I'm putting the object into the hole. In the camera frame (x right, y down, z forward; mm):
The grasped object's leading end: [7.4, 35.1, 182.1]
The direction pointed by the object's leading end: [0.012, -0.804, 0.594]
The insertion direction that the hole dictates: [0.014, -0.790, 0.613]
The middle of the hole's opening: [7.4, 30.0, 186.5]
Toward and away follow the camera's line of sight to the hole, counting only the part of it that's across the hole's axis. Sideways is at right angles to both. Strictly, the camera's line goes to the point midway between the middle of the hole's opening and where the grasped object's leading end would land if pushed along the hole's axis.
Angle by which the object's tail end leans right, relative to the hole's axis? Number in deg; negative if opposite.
0
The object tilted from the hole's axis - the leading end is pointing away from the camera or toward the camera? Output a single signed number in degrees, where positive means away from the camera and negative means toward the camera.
-1
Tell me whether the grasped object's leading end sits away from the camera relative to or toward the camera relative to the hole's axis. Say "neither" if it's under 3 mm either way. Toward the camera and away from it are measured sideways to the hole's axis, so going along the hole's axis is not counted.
neither
